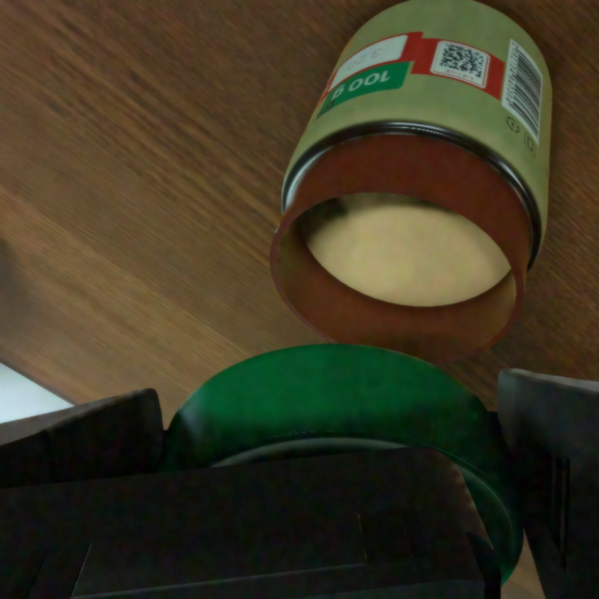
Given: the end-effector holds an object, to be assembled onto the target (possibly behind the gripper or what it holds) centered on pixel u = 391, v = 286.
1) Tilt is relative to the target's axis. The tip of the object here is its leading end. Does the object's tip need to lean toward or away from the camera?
It needs to lean toward the camera.
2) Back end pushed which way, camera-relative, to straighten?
Away from the camera.
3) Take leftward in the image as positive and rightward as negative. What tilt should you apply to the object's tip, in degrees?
-13°
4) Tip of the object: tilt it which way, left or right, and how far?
13° to the right
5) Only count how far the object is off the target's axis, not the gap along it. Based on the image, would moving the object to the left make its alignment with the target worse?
Yes
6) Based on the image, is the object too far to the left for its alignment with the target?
Yes
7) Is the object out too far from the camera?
Yes
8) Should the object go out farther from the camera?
No
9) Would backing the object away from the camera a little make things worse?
Yes
